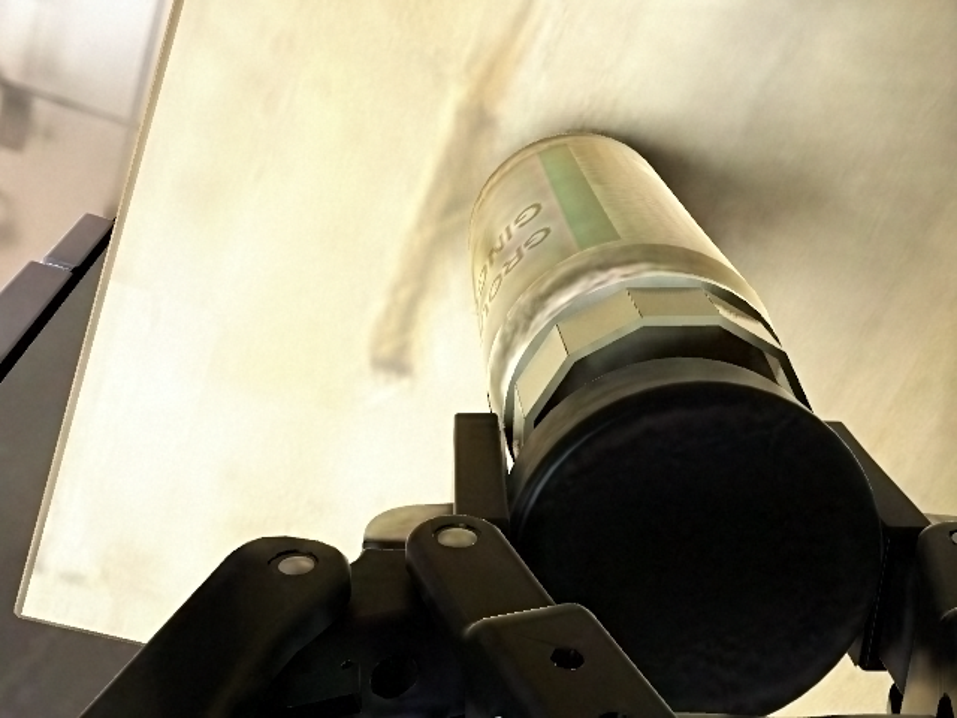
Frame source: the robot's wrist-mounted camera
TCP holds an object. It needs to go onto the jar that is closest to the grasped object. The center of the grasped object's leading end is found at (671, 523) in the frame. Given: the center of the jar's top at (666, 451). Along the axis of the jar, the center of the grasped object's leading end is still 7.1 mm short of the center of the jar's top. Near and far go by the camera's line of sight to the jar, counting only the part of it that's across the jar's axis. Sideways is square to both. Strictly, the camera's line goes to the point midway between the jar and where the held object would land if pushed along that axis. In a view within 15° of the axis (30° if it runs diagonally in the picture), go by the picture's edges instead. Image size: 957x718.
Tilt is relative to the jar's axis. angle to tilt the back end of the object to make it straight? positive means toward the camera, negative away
-12°
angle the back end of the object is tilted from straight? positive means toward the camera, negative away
+12°
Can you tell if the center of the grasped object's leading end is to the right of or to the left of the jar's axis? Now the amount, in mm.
3.7 mm left
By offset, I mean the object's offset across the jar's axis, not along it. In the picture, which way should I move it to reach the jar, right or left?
right
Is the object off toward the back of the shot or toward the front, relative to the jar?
Toward the back
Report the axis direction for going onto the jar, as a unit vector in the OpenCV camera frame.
[-0.08, -0.42, 0.91]
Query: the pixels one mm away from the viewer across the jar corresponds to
5.9
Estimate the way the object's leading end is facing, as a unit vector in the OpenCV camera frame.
[-0.03, -0.22, 0.97]
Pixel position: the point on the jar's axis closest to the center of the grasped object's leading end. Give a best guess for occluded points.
(678, 477)
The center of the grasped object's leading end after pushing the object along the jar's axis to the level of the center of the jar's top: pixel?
(659, 496)
